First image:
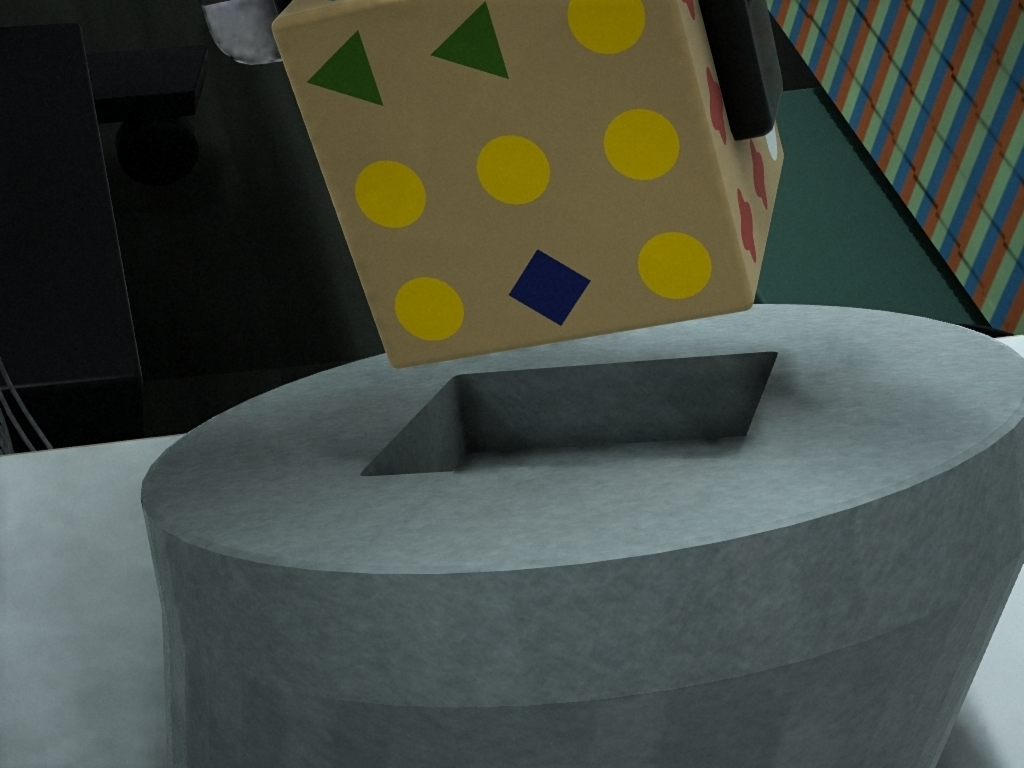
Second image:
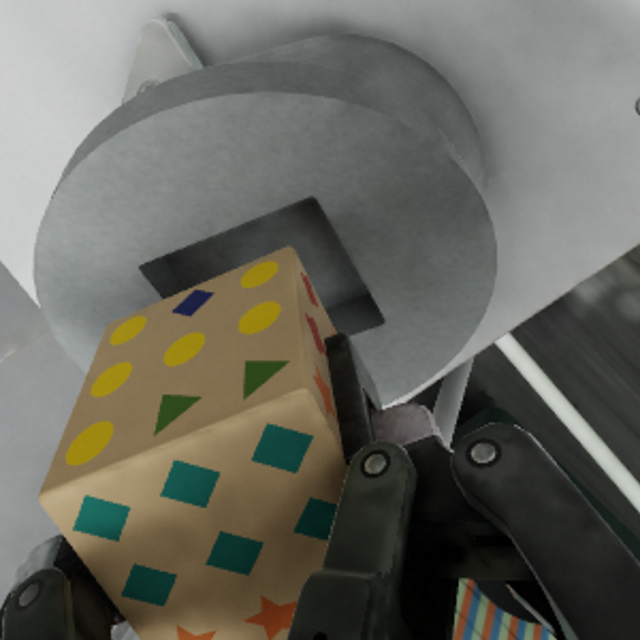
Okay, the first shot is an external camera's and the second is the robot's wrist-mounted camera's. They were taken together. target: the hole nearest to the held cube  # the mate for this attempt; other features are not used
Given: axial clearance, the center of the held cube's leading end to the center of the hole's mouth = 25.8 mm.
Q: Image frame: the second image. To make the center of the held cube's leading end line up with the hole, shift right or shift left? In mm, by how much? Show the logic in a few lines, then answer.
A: Leading end at (242, 363), hole at (266, 296)
Gap along the axis ≈ 25.8 mm
Pushed straight in, it lands at (243, 296)
Its miss has a component of 23.6 px left
Scale that way ≈ 3.08 px/mm
Offset = 23.6 / 3.08 = 7.7 mm
Answer: 7.7 mm right
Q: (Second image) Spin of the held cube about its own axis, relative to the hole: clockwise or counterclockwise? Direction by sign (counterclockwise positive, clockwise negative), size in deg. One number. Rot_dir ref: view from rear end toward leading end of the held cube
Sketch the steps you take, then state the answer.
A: Across its leading end, its midline runs from (154, 399) to (334, 325)
Matched to the hole, that would run from (155, 401) to (333, 324)
So it's rolled about 1° clockwise
Answer: -1
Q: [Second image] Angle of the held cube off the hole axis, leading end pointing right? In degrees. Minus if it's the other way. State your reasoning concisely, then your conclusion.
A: Leading end at (242, 363)
50 mm back along its center line: (236, 518)
If it were straight, that would be at (240, 556)
The difference has a component of 2.9 px left
At about 4.67 px/mm, that's 2.9 / 4.67 = 0.6 mm
Its rear end leans asin(0.6 / 50) = 1° that way, so its leading end points right
Answer: 1
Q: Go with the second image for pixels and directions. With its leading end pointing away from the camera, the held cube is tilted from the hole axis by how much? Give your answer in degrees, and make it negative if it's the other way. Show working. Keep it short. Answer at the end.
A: If it were straight, the held cube would be seen about 52° from end-on
It's seen about 37° from end-on
Its rear end leans 52 - 37 = 15° towards the camera, so its leading end points away from the camera
Answer: 15
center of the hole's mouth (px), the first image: (581, 409)
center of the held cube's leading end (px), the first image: (598, 261)
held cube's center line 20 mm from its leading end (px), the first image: (565, 149)
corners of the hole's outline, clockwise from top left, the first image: (454, 374), (779, 350), (739, 453), (356, 477)
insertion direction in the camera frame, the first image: [0.13, 0.96, 0.25]
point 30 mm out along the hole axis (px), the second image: (269, 375)
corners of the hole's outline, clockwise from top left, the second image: (136, 266), (314, 195), (387, 323), (228, 378)
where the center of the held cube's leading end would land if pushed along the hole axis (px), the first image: (617, 413)
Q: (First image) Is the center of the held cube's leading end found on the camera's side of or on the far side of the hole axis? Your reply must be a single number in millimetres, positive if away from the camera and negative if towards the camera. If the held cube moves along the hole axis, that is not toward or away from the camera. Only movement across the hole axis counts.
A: -4.9
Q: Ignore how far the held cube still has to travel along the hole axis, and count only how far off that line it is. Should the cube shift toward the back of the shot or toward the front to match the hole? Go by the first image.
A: Toward the back
